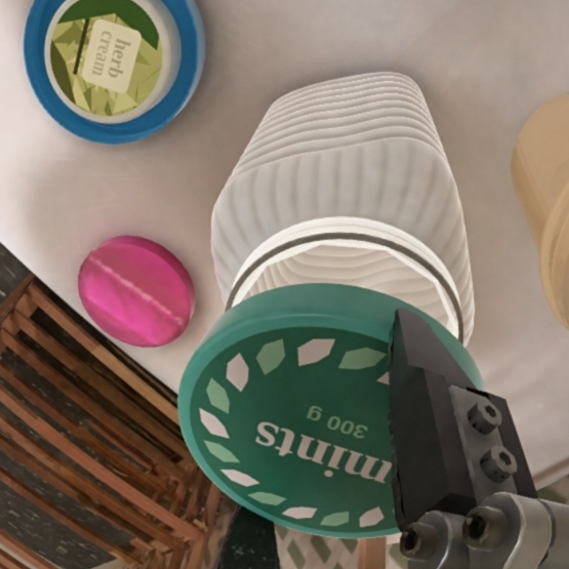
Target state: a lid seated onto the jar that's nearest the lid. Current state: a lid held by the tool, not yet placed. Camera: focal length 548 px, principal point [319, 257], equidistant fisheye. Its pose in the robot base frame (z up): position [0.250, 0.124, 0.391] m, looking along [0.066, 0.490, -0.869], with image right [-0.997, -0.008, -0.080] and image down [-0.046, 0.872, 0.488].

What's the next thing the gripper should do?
Tilt the lid's tail end 6.1° right and 3.3° to the far side, pivoting on its leading end. Shift the lid 0.7 mm right and 4.0 mm to the far side. Then guide it straight on.
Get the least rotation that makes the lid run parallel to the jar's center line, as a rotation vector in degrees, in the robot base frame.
[-3, -6, 0]
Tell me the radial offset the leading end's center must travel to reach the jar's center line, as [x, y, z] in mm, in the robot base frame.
[-0.6, 4.0, 0.0]
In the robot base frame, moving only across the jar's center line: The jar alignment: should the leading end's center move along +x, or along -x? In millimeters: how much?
-x, 0.6 mm
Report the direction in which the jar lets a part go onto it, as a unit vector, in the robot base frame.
[0.00, 0.00, -1.00]
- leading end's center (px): [334, 416]
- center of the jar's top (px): [342, 342]
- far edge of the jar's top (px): [335, 426]
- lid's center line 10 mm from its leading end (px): [328, 440]
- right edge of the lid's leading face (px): [484, 435]
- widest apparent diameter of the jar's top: 241 px
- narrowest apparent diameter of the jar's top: 191 px
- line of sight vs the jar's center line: 38.2°
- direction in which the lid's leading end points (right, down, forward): [0.18, -0.43, 0.89]
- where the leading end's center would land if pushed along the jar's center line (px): [341, 333]
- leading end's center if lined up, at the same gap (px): [335, 426]
